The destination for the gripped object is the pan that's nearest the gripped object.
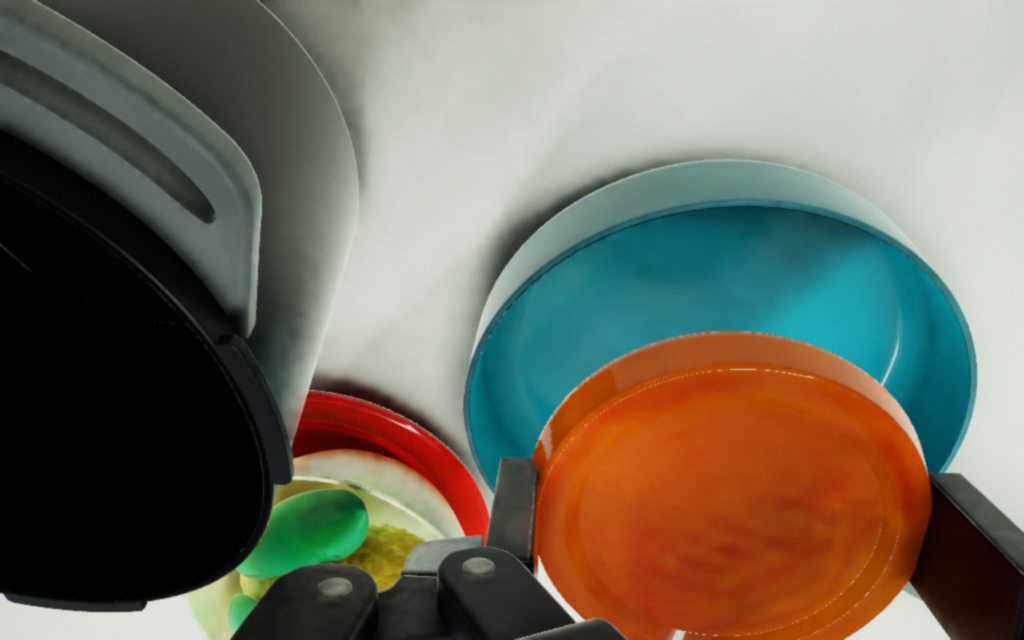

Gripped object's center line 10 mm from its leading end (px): (725, 529)
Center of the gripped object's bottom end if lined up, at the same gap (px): (731, 544)
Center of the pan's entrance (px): (710, 421)
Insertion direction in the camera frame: [0.07, -0.56, 0.83]

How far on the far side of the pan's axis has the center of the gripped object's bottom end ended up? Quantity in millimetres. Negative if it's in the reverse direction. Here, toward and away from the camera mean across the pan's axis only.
-15

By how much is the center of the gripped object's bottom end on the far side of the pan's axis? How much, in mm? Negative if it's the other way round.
-15
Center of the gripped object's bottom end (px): (716, 492)
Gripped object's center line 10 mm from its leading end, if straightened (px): (723, 532)

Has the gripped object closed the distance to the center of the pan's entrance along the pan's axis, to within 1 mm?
No

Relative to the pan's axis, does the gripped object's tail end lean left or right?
Right

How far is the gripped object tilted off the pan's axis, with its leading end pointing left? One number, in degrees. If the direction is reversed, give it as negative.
2
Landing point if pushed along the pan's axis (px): (696, 372)
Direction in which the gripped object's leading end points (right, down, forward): [0.05, -0.49, 0.87]

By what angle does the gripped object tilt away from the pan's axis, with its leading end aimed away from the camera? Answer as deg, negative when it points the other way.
4

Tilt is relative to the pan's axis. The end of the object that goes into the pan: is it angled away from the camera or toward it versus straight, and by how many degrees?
Away from the camera, 4°
